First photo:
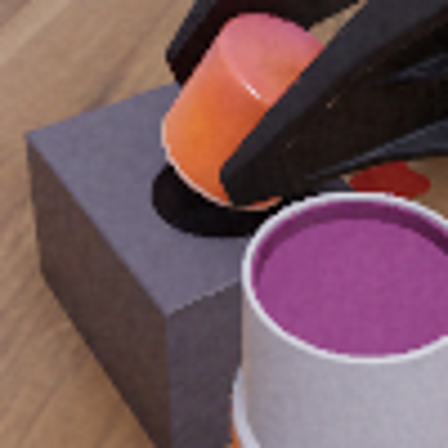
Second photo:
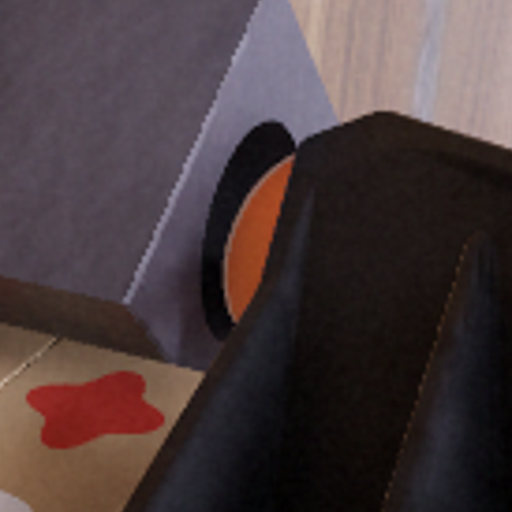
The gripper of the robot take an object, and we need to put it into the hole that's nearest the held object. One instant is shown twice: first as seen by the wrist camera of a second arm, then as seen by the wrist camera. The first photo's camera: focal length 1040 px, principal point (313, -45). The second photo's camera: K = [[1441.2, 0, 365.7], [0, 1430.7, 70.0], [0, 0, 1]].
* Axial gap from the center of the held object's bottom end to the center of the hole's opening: 0.8 cm
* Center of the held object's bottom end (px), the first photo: (226, 152)
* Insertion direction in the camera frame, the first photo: [-0.02, 0.90, 0.44]
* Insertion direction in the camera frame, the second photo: [-0.93, -0.14, 0.34]
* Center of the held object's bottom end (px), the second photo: (313, 251)
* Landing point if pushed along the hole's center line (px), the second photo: (253, 239)
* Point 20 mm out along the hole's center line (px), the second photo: (403, 262)
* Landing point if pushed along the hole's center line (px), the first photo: (227, 186)
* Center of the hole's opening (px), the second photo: (254, 232)
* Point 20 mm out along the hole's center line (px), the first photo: (223, 103)
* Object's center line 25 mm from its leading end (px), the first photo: (287, 64)
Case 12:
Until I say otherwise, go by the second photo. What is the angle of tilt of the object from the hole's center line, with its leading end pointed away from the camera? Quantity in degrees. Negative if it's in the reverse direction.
28
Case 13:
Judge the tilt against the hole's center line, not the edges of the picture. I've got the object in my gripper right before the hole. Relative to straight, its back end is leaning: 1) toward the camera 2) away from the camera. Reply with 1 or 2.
1
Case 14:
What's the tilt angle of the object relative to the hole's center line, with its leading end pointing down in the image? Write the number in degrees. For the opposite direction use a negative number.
-8
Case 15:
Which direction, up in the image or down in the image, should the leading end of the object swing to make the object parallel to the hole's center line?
Down
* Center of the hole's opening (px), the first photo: (225, 189)
